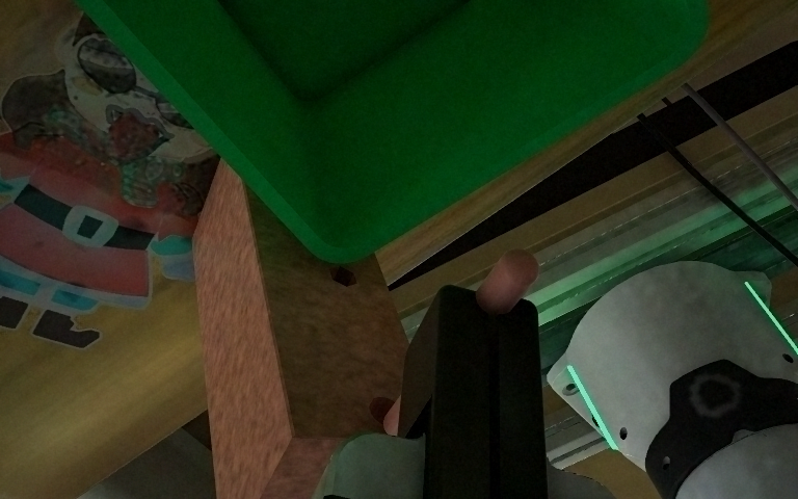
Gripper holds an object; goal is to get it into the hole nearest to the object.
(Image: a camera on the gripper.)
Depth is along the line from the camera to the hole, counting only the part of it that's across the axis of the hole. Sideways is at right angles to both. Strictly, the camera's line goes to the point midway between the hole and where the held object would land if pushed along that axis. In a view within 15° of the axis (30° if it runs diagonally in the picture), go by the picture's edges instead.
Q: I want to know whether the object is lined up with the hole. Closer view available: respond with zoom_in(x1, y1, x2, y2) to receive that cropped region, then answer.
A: zoom_in(340, 360, 460, 480)
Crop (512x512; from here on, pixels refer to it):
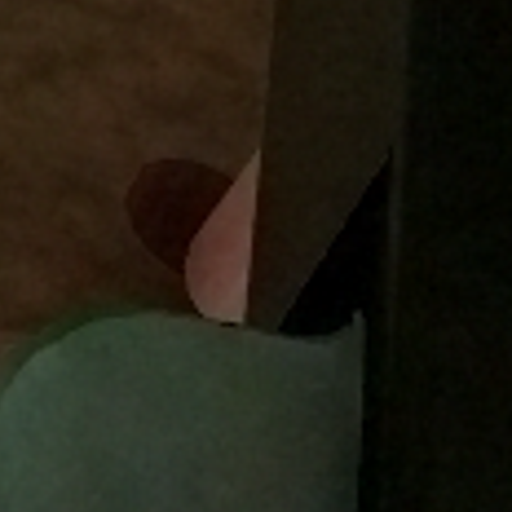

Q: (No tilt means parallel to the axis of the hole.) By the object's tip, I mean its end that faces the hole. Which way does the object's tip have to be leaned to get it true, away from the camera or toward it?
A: Toward

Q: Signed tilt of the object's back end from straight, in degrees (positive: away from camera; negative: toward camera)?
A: -22°

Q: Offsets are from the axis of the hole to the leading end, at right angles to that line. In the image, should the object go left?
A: Yes

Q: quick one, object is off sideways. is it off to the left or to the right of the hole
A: to the right

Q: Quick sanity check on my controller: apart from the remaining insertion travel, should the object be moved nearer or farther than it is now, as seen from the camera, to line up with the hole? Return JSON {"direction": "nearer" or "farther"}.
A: {"direction": "farther"}

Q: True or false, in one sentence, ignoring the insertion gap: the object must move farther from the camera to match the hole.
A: True, it must move farther from the camera.
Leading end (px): (233, 286)
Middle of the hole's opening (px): (200, 221)
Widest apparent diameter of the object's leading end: 120 px
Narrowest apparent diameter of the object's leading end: 106 px
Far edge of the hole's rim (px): (229, 176)
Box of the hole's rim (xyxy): [124, 159, 274, 286]
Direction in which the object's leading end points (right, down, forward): [-0.28, 0.54, 0.79]
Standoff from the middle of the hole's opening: 0.0016 m
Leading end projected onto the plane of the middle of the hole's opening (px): (220, 306)
